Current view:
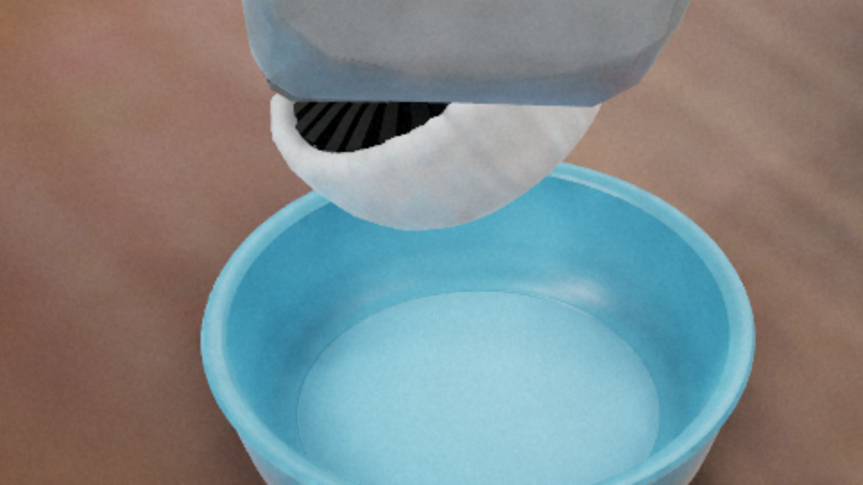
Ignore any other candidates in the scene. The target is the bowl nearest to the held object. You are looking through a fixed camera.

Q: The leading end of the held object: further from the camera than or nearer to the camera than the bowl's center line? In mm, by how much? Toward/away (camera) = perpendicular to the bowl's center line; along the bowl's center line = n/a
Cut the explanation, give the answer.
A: 4 mm further
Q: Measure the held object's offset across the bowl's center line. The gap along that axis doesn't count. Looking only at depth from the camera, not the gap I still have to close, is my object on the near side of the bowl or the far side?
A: It's on the far side.
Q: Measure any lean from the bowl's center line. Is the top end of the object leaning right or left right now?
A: Left
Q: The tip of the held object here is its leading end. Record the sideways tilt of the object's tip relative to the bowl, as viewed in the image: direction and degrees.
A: Right, 33.9°
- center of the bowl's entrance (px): (477, 321)
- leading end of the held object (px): (500, 128)
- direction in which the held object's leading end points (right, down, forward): [0.56, 0.65, 0.52]
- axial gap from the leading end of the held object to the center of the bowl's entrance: 29 mm
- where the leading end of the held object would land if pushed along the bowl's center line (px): (500, 299)
